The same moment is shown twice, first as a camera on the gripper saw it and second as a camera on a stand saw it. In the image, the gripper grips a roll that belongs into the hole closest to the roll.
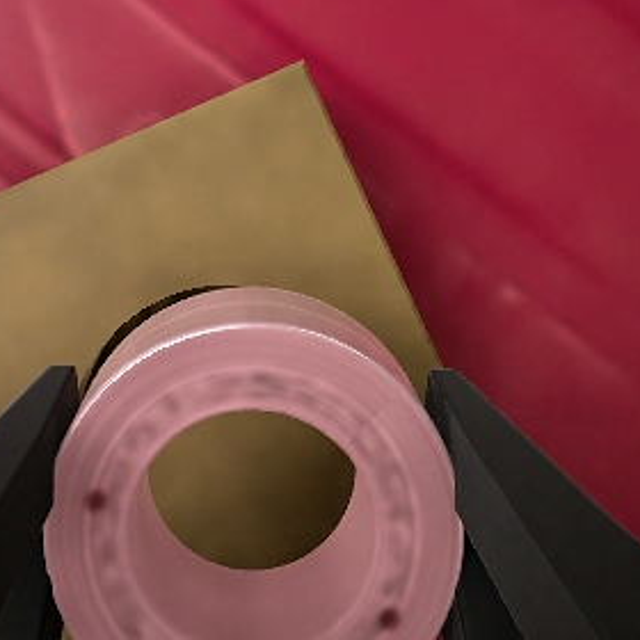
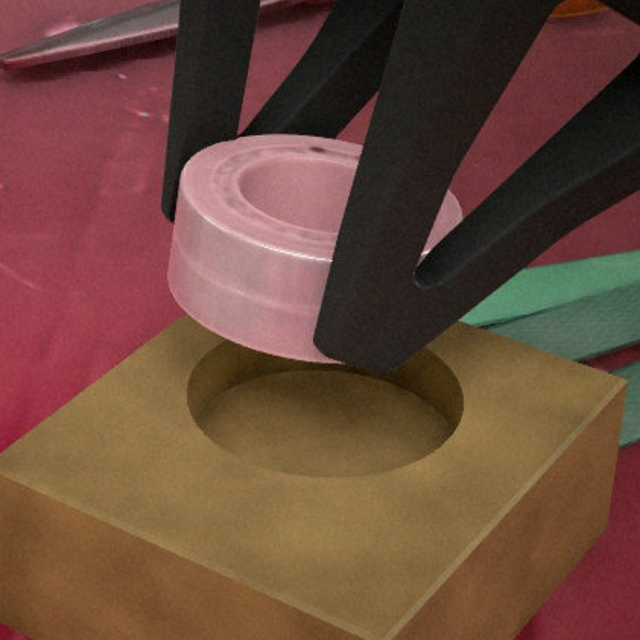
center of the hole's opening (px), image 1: (225, 446)
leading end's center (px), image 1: (251, 464)
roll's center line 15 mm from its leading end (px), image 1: (252, 526)
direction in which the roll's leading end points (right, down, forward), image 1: [0.02, -0.01, 1.00]
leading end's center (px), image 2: (305, 292)
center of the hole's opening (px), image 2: (324, 394)
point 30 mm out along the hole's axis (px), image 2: (332, 223)
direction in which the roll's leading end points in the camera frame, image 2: [-0.13, 0.87, 0.48]
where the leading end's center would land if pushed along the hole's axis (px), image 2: (301, 388)
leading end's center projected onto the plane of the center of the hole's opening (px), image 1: (248, 429)
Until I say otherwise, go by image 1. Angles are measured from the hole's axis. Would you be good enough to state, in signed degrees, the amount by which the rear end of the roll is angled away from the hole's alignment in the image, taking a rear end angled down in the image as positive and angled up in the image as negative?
+8°
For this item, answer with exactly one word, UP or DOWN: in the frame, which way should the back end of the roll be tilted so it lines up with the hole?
UP
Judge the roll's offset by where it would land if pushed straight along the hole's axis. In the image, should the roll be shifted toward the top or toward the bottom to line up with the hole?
Toward the bottom
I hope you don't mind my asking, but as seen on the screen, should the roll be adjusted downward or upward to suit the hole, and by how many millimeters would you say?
Downward, 2.2 mm
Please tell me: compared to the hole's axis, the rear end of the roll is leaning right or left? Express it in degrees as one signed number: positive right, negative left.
-1
